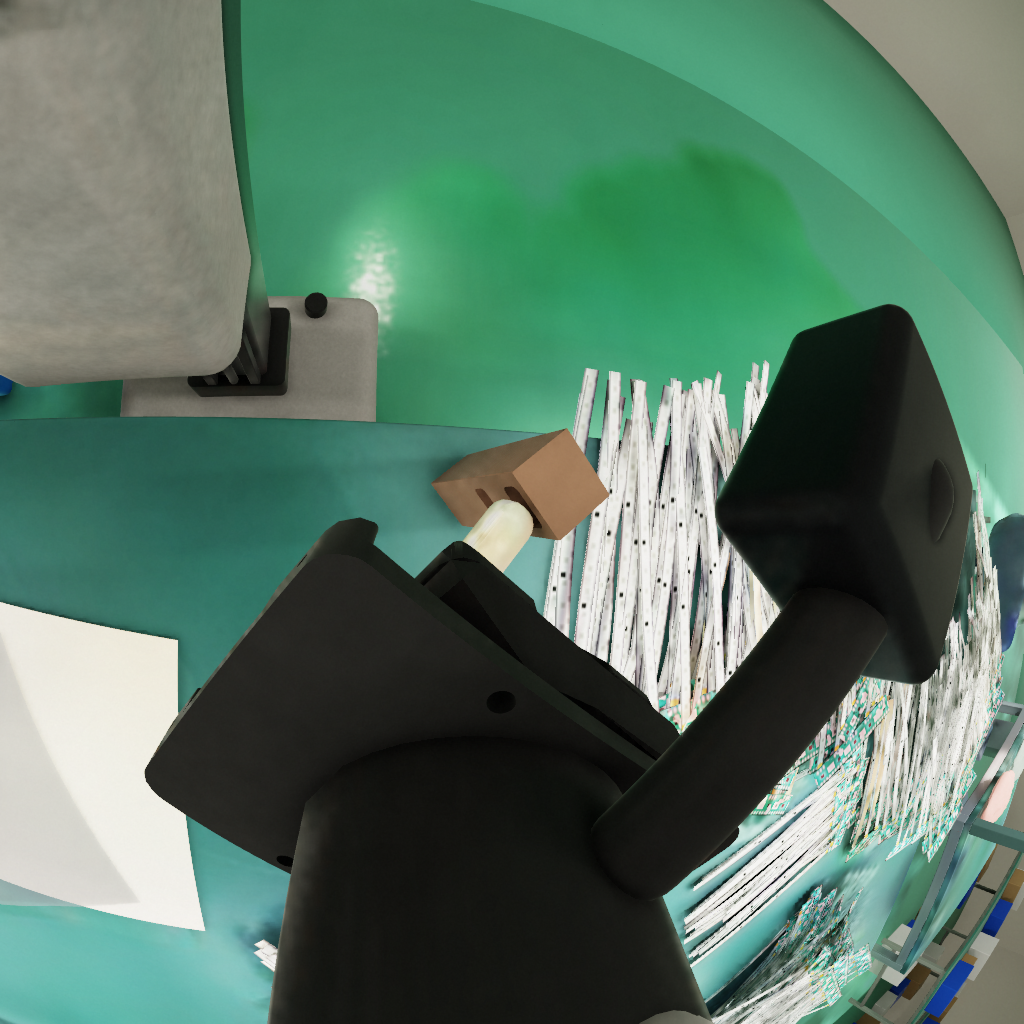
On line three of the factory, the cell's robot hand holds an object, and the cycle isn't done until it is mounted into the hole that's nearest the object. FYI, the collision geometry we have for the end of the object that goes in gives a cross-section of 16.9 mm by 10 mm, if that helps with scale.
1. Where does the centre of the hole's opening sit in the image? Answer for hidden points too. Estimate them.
(522, 507)
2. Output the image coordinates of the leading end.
(521, 507)
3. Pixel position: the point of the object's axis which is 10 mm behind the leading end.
(504, 529)
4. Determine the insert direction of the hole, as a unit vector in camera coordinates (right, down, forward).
[0.73, -0.61, 0.30]
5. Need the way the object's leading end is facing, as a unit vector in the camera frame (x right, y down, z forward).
[0.60, -0.76, 0.24]
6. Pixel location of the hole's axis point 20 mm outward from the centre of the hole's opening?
(481, 542)
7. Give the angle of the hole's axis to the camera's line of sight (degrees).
71
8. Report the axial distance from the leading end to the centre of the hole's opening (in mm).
2.0
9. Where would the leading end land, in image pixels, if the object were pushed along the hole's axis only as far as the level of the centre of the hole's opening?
(525, 504)
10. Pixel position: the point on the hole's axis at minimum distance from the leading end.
(518, 511)
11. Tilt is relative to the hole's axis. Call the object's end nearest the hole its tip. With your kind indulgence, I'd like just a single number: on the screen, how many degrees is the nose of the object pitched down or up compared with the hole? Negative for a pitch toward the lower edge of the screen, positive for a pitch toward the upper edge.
+11°
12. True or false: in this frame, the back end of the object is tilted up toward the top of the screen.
False
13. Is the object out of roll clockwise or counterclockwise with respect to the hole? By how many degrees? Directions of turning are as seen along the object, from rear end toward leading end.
15 degrees clockwise
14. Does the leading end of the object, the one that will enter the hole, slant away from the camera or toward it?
toward
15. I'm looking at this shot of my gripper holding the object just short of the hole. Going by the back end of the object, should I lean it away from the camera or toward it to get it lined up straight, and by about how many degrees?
Toward the camera, 3°
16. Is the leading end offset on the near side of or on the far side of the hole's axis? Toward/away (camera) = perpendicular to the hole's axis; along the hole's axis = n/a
near side
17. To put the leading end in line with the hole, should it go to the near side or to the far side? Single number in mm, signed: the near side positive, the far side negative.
-4.9
